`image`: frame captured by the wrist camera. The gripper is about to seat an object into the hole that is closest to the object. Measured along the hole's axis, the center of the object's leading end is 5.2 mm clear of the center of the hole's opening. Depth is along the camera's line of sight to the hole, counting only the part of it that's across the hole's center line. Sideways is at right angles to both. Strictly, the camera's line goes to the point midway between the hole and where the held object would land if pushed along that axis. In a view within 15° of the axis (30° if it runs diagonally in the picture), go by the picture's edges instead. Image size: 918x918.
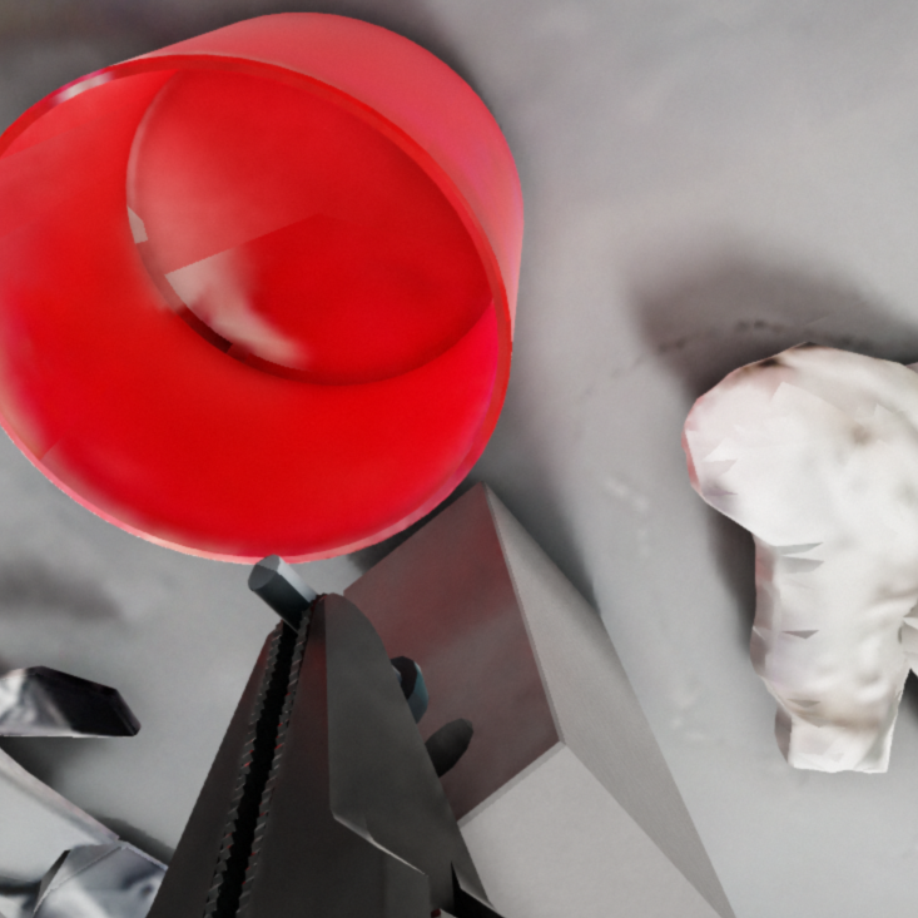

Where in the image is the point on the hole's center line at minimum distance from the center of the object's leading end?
[407, 714]
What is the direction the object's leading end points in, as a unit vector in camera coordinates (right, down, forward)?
[0.58, 0.70, 0.41]
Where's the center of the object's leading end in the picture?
[410, 711]
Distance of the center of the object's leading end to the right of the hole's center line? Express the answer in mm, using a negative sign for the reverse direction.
0.4
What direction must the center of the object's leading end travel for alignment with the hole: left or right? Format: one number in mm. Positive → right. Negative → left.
-0.4
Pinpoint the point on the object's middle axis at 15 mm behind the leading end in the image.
[310, 615]
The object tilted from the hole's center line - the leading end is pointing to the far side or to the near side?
far side
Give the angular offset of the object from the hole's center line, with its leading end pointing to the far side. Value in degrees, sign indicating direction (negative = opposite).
11
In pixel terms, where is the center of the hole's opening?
[441, 751]
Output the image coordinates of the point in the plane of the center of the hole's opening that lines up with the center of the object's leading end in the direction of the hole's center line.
[445, 748]
